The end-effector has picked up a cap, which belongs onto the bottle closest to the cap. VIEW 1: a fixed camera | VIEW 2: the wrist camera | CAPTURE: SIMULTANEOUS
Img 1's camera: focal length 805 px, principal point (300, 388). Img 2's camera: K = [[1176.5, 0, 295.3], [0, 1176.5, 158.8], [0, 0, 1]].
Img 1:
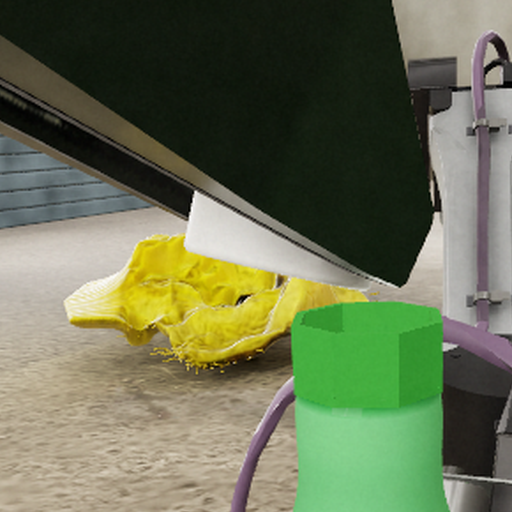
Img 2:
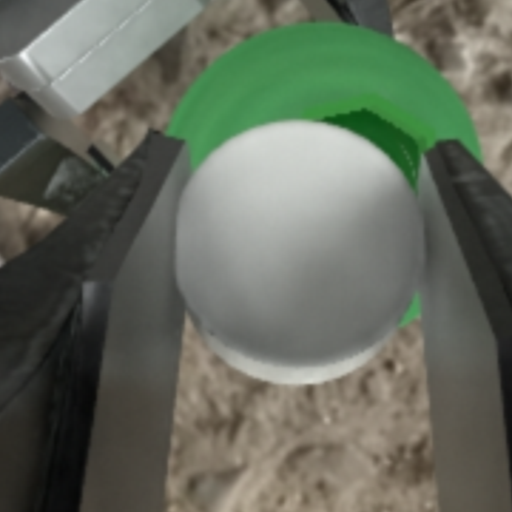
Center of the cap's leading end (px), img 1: (276, 270)
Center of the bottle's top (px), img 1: (366, 316)
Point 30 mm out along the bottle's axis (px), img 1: (361, 114)
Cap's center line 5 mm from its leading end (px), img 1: (283, 239)
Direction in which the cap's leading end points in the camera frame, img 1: [-0.22, 0.96, 0.16]
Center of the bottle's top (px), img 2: (359, 182)
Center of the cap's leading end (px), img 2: (295, 268)
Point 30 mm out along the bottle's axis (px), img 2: (381, 181)
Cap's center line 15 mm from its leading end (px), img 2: (298, 238)
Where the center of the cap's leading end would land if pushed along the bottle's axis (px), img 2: (294, 264)
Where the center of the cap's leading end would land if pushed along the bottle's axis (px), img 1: (279, 316)

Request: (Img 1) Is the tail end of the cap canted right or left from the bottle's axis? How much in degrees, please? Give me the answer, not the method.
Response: Right, 15.2°

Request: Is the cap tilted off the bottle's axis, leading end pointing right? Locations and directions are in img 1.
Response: No

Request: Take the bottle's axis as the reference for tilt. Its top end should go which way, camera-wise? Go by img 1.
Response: Toward the camera.

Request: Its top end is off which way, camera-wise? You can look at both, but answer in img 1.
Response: Away from the camera.

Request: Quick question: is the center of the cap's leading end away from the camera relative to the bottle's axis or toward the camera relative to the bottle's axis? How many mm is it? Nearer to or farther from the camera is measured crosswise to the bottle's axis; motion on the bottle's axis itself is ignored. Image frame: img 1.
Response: Away, 3 mm

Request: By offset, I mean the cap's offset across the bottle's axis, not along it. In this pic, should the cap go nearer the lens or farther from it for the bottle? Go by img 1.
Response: Nearer

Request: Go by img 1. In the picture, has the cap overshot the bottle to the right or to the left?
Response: It has overshot to the left.
